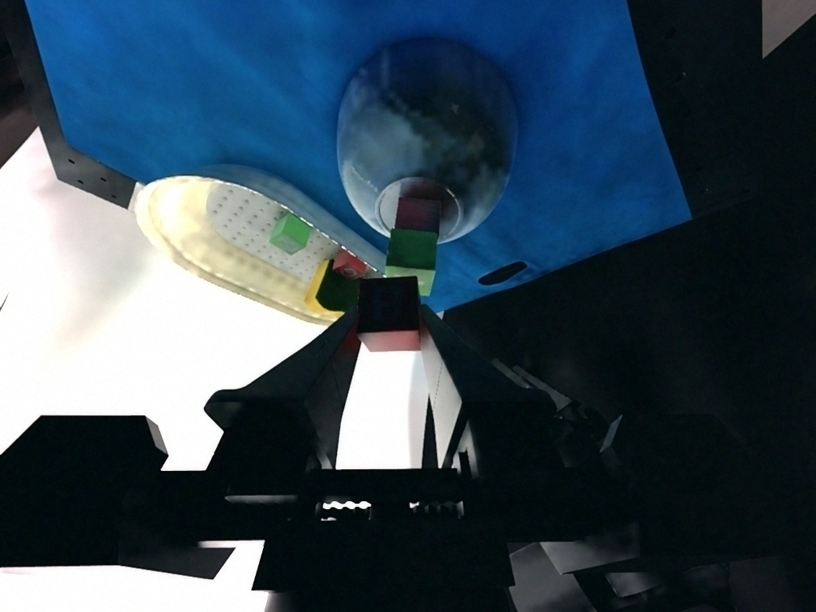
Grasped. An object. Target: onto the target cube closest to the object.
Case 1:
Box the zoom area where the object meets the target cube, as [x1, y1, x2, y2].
[300, 200, 490, 390]
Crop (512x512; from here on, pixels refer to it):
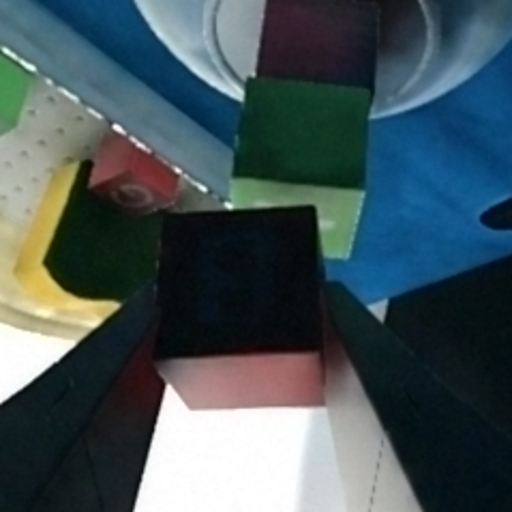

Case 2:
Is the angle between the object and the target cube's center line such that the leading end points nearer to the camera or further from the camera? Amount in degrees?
1° further

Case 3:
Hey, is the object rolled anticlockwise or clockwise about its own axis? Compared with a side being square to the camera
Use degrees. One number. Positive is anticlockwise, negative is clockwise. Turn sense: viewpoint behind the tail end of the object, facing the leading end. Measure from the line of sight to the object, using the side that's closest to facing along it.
10

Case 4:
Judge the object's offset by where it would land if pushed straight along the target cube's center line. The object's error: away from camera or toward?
Toward the camera.

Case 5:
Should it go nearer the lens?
No

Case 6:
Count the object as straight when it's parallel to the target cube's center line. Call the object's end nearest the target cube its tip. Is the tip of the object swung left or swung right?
It's swung left.

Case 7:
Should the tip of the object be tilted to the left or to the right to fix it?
The tip should be tilted to the right.

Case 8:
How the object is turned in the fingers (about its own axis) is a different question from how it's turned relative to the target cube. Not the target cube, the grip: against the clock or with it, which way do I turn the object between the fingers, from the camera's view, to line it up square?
with

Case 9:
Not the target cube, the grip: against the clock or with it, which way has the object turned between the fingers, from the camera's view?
against

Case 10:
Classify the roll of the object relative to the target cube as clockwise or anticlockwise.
Anticlockwise

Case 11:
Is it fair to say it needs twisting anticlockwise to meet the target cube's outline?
No
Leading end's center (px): [250, 247]
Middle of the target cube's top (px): [293, 222]
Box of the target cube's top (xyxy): [228, 177, 365, 260]
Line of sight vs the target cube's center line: 58°
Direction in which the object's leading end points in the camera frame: [0.00, -0.89, 0.46]

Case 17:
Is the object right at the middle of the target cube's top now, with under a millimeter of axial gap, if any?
No
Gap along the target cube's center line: 16.1 mm
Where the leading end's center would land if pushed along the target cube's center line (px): [259, 182]
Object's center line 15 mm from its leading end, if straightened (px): [241, 313]
